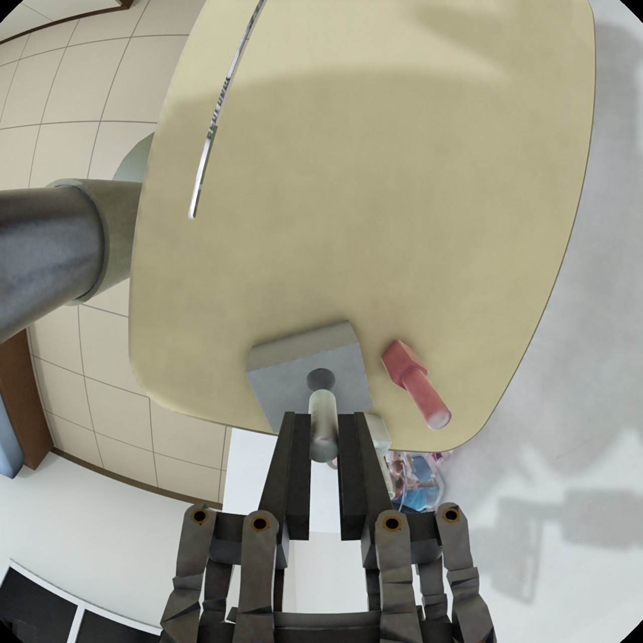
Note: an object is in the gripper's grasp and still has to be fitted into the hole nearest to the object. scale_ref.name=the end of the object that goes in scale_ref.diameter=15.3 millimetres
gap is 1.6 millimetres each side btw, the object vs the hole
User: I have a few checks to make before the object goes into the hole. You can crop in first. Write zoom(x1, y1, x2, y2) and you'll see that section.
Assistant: zoom(250, 340, 430, 520)
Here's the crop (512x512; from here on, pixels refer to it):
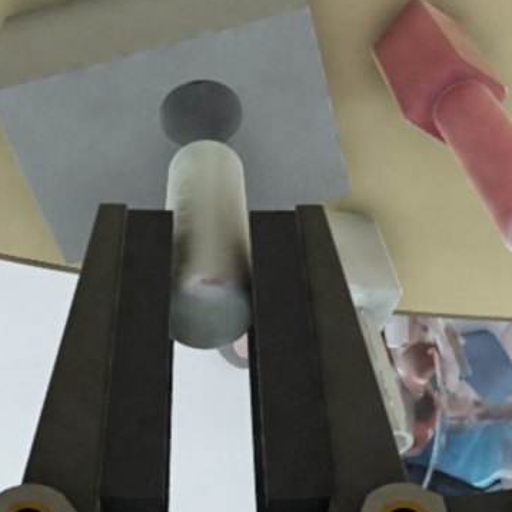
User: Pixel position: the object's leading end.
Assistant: (206, 170)
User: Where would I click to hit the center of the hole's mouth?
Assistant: (201, 115)
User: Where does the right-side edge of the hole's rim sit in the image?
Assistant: (242, 109)
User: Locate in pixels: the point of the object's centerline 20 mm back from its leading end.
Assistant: (208, 222)
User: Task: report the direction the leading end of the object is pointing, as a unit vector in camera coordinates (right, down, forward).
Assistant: [-0.02, -0.24, 0.97]
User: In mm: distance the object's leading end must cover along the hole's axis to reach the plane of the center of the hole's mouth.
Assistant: 19.4 mm
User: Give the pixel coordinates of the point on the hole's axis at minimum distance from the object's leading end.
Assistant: (208, 167)
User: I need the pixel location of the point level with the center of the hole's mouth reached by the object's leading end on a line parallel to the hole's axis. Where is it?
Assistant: (198, 118)
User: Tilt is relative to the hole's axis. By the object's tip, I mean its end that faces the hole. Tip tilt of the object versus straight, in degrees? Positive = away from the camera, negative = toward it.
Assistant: +8°
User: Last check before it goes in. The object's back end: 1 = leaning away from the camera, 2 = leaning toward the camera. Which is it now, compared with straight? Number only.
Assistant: 2
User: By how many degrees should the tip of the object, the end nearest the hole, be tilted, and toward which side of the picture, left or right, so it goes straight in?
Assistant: 3° to the left
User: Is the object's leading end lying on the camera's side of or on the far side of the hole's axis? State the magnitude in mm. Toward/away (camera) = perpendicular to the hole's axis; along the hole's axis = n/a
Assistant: 0.6 mm to the far side
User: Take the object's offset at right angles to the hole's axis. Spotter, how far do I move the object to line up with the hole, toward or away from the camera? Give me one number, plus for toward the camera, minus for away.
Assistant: +0.6 mm
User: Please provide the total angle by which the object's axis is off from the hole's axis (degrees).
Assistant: 9
